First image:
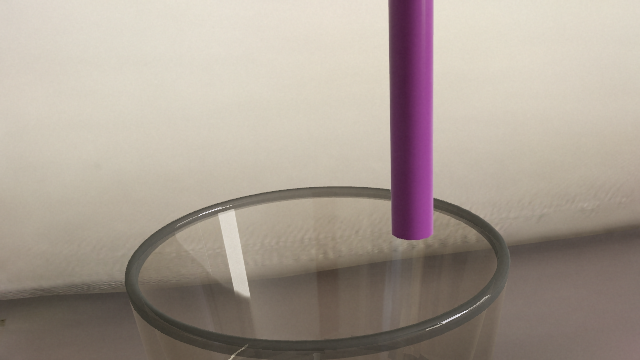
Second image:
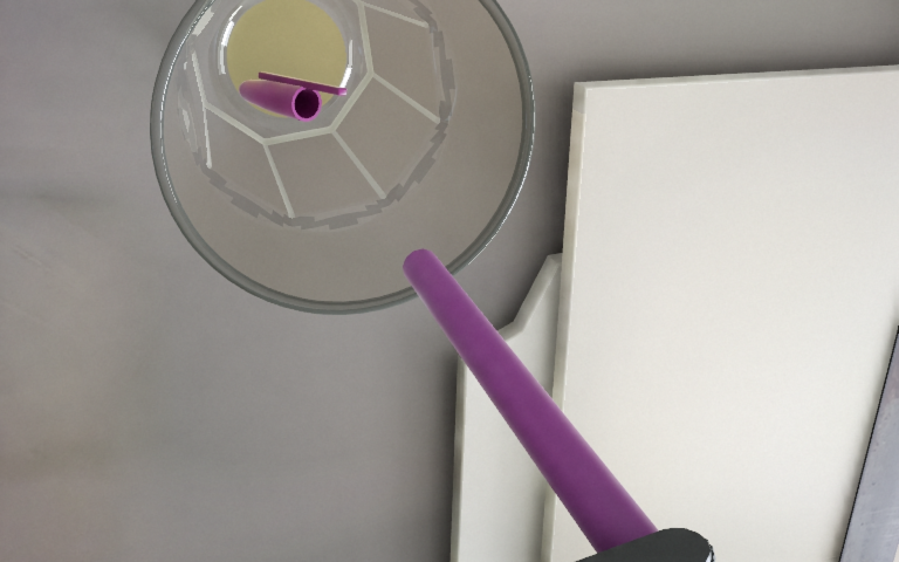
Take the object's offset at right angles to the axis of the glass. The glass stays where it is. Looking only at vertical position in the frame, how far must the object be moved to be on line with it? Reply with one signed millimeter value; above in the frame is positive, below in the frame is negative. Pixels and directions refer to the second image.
+27.6 mm
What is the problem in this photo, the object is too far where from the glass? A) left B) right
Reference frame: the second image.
B
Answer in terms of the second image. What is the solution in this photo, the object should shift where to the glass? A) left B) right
A
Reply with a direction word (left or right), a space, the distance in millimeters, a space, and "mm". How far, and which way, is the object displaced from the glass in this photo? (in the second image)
right 11.4 mm
